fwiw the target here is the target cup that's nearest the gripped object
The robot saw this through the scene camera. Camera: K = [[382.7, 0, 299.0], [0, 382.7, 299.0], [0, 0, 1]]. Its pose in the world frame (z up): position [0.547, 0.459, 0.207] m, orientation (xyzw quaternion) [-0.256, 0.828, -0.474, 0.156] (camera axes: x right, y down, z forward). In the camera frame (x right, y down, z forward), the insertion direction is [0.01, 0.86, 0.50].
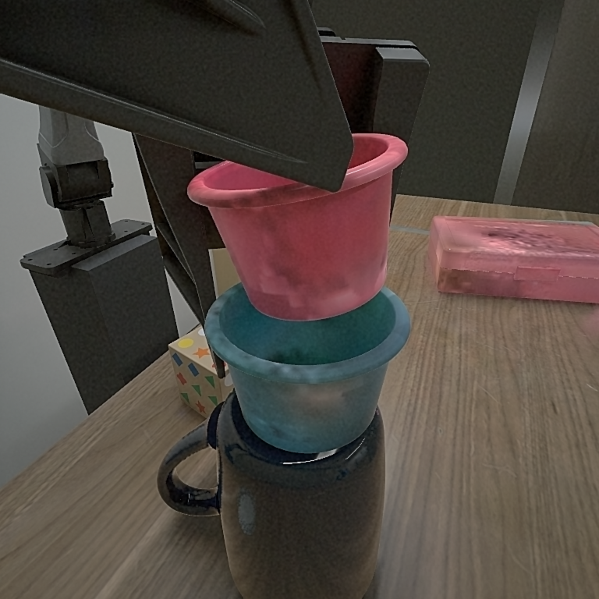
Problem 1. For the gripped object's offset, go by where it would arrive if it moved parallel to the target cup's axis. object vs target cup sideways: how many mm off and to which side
3.6 mm, right
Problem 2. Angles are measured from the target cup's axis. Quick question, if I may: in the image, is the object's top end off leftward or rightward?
It is off 10° leftward.
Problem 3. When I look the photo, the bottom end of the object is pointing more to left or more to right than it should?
right
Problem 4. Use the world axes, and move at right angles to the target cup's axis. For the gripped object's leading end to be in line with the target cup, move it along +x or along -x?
-x
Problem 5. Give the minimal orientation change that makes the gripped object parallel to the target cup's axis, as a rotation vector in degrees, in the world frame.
[6, -7, 0]
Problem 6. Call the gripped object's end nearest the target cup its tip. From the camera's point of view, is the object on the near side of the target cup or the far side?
The far side.
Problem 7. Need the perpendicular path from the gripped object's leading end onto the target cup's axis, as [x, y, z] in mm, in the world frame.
[-1.5, 8.9, 0.0]
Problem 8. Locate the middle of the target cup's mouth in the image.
[306, 309]
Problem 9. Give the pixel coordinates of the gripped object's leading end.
[316, 282]
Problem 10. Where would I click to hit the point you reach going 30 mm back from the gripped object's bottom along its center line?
[302, 207]
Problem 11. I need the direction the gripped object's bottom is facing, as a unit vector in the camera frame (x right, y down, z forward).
[0.18, 0.84, 0.51]
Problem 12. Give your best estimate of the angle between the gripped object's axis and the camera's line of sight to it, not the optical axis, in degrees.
61°
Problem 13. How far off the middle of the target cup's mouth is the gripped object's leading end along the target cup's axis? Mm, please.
7.2 mm
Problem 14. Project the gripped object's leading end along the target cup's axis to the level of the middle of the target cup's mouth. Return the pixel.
[316, 298]
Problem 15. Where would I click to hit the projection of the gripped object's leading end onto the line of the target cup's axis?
[306, 292]
